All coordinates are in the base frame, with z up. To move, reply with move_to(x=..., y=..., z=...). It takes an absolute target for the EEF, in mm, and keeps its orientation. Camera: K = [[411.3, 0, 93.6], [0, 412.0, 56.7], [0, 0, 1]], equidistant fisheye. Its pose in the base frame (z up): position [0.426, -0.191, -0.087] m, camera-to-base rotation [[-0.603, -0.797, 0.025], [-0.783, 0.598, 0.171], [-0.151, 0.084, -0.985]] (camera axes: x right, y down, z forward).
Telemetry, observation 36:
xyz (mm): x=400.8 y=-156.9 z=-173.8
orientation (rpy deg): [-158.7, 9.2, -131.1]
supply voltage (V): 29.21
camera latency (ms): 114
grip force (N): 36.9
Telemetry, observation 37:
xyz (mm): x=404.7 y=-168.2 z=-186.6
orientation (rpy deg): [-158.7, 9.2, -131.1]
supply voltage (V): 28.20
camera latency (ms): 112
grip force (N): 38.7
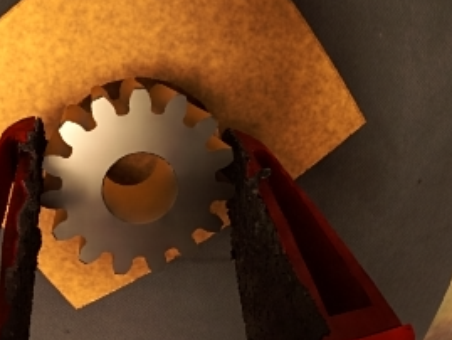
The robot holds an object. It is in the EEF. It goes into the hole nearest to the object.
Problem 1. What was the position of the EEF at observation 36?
x=400.8 y=-156.9 z=-173.8
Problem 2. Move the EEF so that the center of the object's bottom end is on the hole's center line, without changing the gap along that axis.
move_to(x=401.6, y=-169.3, z=-186.6)
